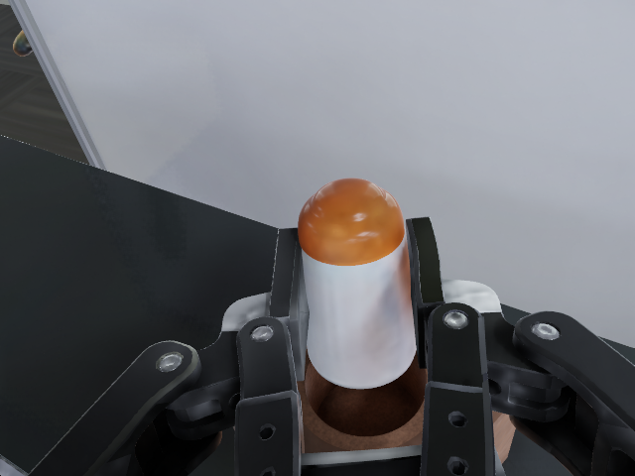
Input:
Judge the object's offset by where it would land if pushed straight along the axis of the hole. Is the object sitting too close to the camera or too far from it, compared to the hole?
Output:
Too far
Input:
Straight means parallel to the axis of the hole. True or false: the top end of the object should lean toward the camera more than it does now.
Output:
True
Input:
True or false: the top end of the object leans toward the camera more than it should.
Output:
False
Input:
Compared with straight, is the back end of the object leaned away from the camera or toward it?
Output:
Away from the camera
